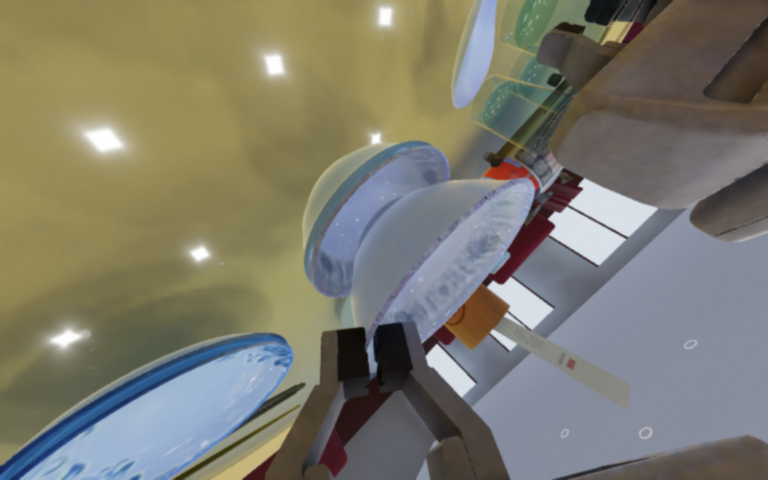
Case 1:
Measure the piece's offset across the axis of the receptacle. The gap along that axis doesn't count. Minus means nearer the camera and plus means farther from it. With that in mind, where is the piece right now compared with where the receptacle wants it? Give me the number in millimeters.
-11 mm
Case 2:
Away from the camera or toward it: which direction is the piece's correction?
Away from the camera.
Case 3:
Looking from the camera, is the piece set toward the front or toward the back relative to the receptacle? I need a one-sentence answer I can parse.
It is set toward the front.
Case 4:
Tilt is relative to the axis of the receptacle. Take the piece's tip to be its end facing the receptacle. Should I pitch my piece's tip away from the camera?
No.
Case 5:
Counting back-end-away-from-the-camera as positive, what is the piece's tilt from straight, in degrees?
-6 degrees
